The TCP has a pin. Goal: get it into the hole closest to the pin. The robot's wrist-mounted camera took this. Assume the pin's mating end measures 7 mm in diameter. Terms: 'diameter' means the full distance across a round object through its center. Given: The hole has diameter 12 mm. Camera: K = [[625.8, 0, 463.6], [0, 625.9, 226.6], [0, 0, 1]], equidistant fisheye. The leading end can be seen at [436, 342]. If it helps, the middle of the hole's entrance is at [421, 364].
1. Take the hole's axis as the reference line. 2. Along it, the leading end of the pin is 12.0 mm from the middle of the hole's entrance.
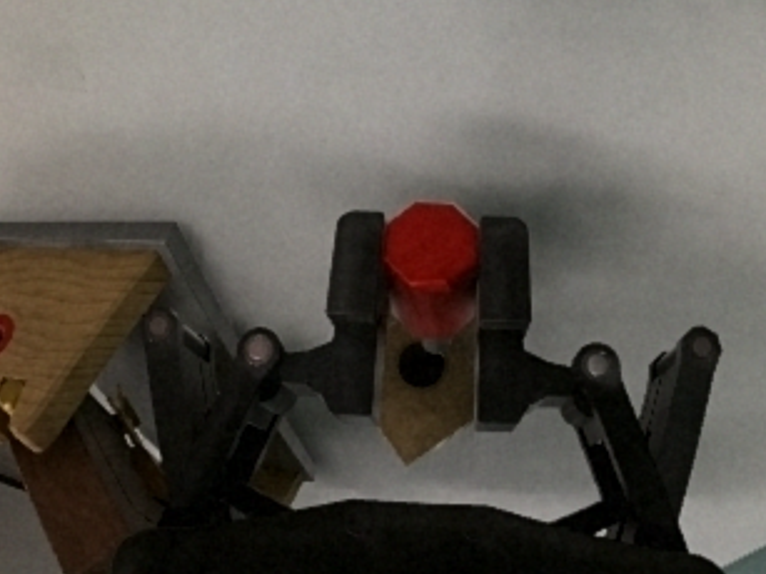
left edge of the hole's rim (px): [397, 364]
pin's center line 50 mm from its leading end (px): [431, 253]
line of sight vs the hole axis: 9°
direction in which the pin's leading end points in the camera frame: [-0.02, 0.46, 0.89]
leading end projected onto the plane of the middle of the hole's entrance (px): [441, 348]
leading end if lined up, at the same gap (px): [414, 359]
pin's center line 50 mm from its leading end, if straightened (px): [406, 300]
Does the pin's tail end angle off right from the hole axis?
yes
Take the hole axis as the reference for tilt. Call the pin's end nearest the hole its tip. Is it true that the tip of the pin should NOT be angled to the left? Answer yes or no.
yes
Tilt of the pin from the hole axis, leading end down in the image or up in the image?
down
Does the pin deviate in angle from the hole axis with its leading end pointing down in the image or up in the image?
down
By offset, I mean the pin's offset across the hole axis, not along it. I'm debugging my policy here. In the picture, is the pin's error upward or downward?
Upward
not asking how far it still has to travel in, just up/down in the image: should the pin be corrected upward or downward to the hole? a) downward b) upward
a
